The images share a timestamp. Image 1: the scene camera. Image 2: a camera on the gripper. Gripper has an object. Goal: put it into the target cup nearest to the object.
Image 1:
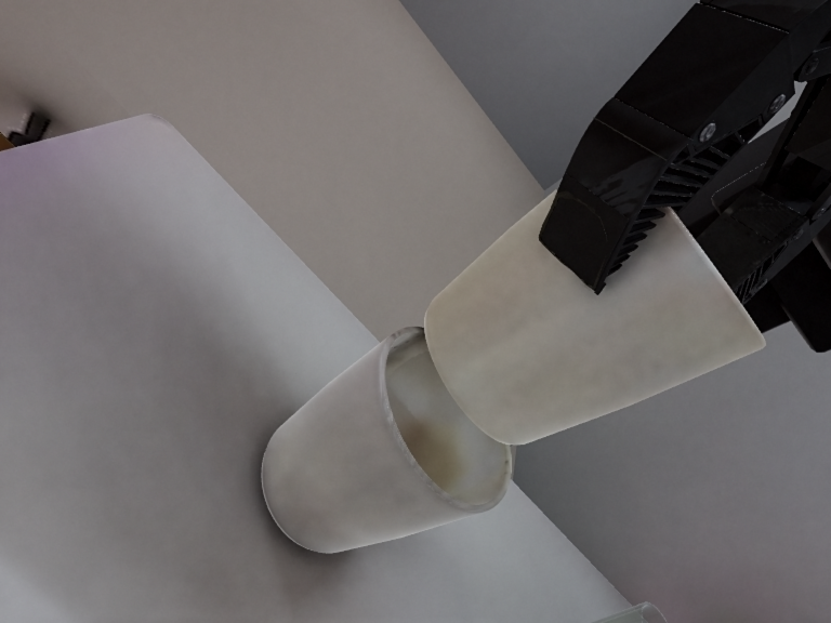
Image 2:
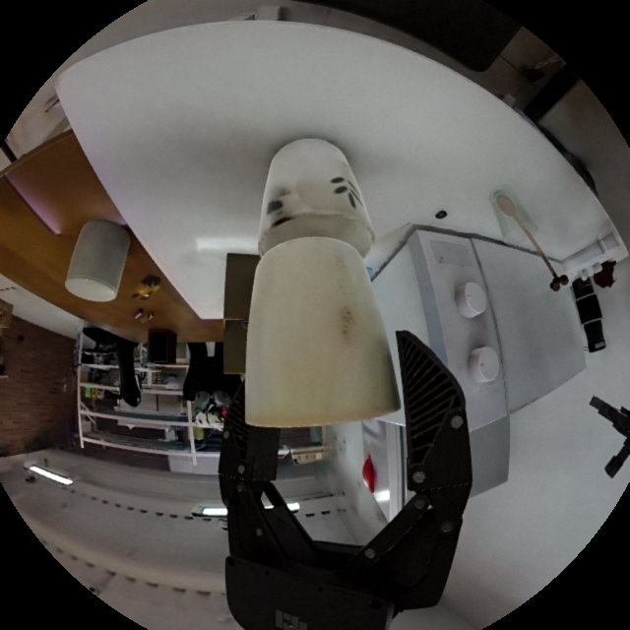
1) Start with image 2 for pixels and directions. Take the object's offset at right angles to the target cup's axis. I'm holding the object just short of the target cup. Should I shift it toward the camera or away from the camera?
I should shift it away from the camera.
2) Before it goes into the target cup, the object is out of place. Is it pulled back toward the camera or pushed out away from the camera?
Pulled back
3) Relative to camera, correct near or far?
Far
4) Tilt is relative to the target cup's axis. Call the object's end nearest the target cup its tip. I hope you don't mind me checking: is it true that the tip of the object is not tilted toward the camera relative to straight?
Yes
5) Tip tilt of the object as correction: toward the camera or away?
As correction, the tip should be tilted 4.0° toward the camera.
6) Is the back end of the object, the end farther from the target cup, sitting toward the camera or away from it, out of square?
Toward the camera
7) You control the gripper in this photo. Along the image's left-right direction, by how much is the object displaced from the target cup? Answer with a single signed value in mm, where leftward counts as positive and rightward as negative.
+6 mm
